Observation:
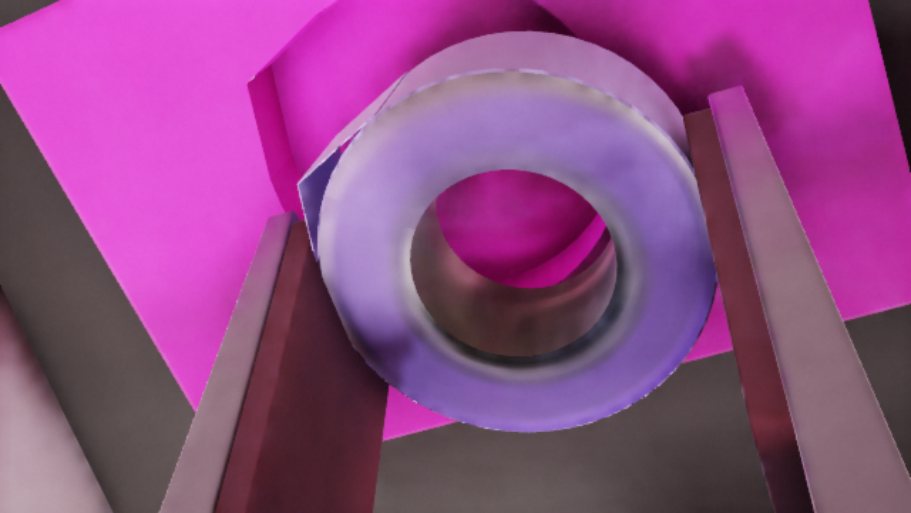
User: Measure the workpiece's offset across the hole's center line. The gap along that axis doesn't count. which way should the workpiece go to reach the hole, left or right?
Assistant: left

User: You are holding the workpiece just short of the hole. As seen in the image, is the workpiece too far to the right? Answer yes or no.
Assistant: Yes
